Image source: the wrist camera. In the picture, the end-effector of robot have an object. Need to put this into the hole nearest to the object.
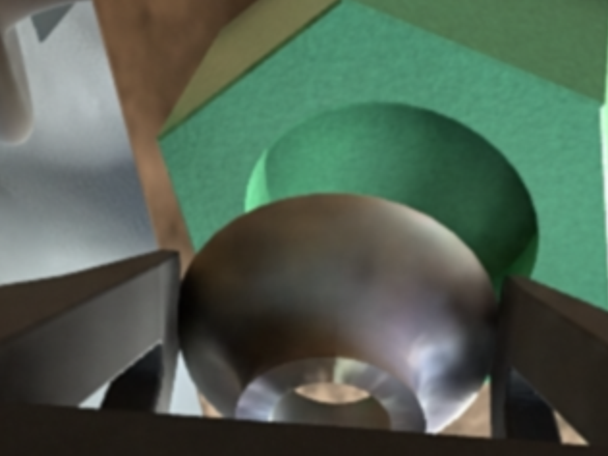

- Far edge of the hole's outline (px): (355, 338)
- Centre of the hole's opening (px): (388, 233)
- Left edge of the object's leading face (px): (182, 285)
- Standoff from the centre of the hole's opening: 23.7 mm
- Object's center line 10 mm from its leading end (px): (334, 366)
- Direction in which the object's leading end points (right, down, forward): [0.06, -0.69, 0.72]
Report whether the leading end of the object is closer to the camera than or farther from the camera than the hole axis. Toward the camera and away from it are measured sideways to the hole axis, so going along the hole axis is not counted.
Closer
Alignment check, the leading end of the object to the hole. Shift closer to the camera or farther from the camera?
Farther
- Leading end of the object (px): (337, 315)
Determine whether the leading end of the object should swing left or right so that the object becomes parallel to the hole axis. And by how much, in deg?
9° right
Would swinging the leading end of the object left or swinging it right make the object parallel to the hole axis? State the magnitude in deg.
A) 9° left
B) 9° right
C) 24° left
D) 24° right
B
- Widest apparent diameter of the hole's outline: 297 px
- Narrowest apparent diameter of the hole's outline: 239 px
